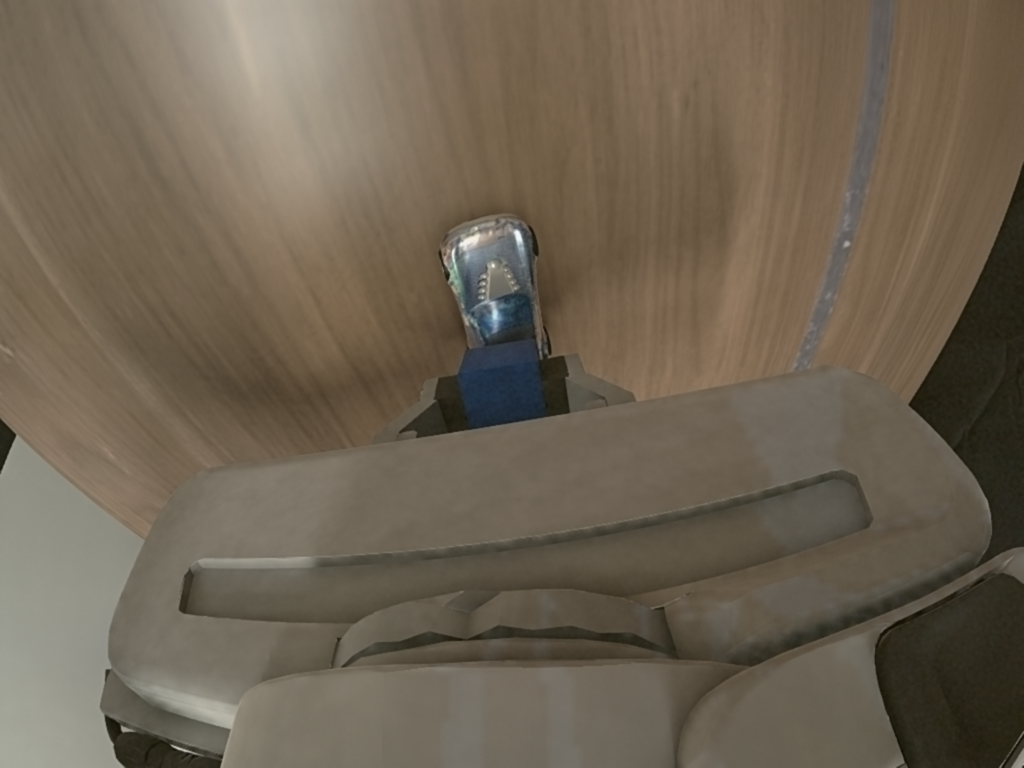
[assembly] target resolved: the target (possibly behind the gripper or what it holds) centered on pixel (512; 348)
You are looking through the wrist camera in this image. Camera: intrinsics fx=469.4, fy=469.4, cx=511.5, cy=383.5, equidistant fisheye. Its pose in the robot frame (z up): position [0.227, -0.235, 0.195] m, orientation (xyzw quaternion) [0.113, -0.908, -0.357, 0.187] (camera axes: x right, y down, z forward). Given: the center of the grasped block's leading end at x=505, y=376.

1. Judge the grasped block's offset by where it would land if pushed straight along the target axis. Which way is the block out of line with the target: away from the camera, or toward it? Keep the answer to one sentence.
It is out of line away from the camera.

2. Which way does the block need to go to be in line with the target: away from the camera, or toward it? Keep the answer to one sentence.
It needs to go toward the camera.

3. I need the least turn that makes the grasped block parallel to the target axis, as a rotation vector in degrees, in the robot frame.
[-17, -22, 0]

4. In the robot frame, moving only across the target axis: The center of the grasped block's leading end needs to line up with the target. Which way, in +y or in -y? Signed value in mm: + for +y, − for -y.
-5.3

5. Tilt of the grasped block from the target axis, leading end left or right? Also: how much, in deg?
right, 7 degrees

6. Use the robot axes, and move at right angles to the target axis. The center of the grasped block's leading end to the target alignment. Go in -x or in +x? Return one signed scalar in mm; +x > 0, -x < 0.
-3.7

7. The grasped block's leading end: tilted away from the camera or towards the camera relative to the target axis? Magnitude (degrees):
away, 27 degrees

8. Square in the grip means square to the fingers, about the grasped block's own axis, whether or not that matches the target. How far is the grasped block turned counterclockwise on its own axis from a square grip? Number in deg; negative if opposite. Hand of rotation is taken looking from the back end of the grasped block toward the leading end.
-1

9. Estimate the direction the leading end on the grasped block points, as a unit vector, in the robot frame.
[-0.37, 0.29, -0.88]

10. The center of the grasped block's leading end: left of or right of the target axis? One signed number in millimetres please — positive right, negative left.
-6.1

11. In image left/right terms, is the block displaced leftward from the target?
Yes
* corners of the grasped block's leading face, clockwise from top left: x=464, y=349, x=534, y=337, x=544, y=402, x=478, y=412
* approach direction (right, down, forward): [-0.26, -0.69, 0.67]
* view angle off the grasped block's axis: 21 degrees
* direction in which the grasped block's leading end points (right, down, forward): [0.01, -0.37, 0.93]
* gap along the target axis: 9.7 mm
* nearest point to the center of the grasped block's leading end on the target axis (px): x=519, y=366
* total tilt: 28 degrees
